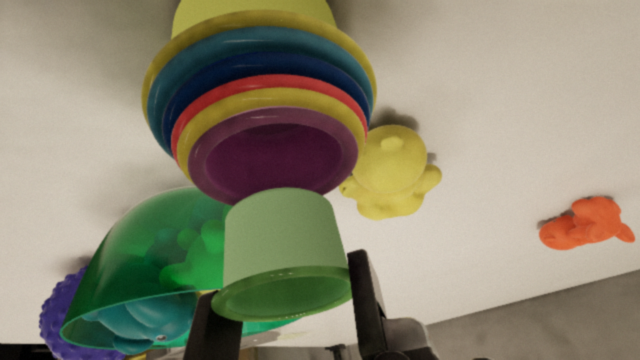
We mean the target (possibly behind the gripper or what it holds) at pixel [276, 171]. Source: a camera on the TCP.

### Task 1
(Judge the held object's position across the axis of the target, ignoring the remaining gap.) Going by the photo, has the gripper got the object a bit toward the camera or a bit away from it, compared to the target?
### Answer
A bit away from the camera, 30.1 mm.

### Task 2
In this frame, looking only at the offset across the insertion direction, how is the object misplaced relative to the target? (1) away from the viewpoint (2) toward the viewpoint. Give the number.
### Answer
1

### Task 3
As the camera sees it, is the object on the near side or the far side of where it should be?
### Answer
the far side

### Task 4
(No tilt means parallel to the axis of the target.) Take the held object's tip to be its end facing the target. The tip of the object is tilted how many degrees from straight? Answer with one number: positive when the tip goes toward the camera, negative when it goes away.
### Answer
-3°

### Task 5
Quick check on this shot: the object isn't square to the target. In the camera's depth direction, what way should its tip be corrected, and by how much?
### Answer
Toward the camera, 3°

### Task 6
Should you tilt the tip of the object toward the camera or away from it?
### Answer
toward
